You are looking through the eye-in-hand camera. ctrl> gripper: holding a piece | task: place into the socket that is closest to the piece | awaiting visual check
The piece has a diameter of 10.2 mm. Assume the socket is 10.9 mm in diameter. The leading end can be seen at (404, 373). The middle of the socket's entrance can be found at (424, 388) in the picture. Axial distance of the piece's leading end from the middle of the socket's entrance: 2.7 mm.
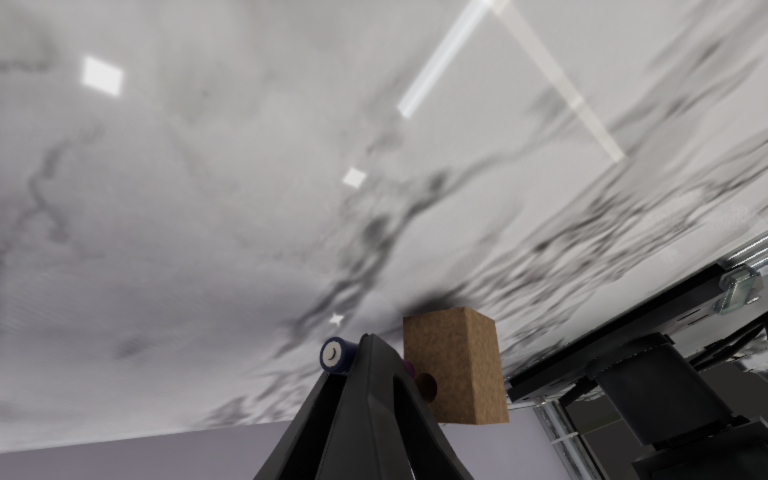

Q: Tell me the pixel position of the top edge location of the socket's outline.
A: (425, 372)
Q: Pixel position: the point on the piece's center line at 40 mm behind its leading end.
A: (338, 355)
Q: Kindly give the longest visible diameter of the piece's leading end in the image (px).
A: 28 px
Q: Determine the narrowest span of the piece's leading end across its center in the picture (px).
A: 23 px
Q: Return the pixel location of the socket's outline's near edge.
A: (437, 389)
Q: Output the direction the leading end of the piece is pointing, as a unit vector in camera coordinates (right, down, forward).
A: [0.54, 0.44, 0.72]
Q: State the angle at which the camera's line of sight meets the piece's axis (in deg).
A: 31°
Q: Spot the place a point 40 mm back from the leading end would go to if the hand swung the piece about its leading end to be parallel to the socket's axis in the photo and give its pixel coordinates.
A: (328, 363)
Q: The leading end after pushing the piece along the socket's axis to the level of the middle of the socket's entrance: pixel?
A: (408, 374)
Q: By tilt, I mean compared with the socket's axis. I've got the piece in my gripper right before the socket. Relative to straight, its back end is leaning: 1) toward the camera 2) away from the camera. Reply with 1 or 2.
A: 1
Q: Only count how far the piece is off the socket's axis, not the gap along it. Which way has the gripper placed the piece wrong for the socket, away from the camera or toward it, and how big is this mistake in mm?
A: Away from the camera, 8 mm.
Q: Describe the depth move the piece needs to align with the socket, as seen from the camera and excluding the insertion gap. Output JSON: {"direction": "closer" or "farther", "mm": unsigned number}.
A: {"direction": "closer", "mm": 8}
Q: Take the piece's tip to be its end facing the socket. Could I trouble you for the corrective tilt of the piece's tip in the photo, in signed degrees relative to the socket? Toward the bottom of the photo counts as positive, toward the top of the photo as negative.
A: -4°
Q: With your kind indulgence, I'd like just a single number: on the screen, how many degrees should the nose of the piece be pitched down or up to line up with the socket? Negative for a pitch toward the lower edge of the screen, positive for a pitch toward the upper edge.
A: +4°
